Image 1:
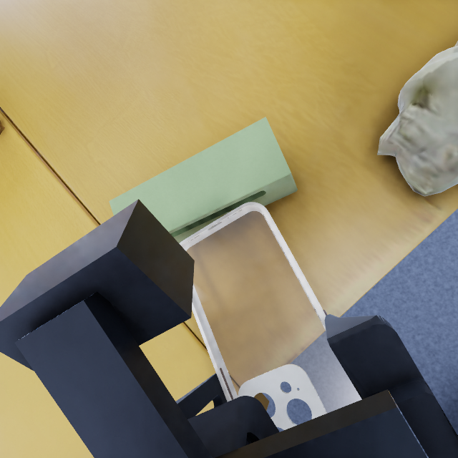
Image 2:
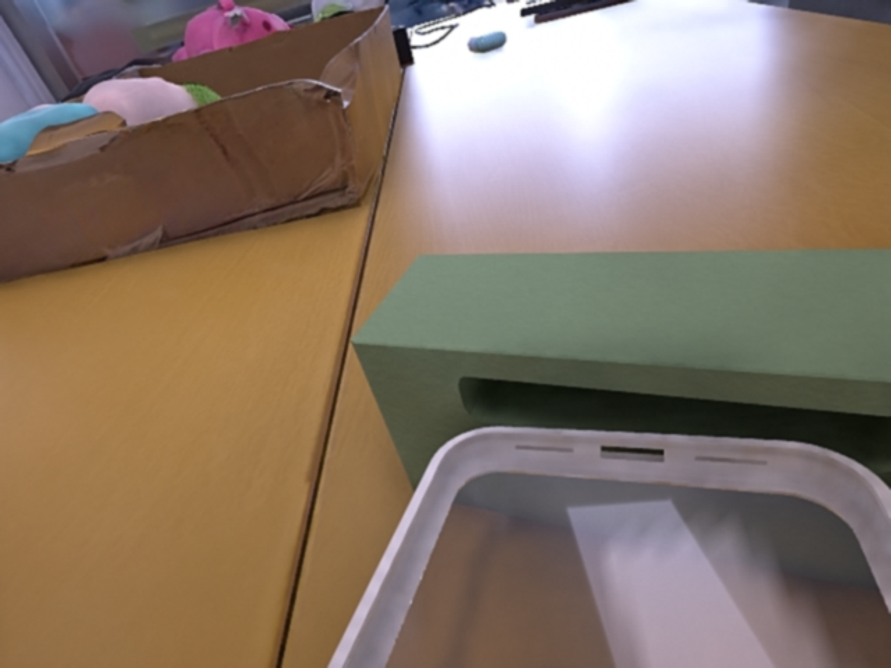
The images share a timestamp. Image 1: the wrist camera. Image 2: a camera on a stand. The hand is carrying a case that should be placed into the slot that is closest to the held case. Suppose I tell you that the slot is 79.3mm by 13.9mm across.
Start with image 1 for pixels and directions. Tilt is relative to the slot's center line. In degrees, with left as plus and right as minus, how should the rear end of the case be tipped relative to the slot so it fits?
+3°
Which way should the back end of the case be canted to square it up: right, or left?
It should be canted left.
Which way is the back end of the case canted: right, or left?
It's canted right.
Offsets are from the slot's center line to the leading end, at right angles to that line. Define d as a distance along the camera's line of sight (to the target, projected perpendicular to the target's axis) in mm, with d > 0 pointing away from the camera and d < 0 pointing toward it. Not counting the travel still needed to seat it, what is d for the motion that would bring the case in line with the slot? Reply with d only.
-4.7
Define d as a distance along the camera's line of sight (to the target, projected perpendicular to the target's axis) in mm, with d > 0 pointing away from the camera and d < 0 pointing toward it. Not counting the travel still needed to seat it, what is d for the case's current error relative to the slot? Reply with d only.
4.7
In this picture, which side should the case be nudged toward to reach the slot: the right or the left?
It should be nudged toward the right.
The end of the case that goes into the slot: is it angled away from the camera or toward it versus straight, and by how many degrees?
Away from the camera, 11°
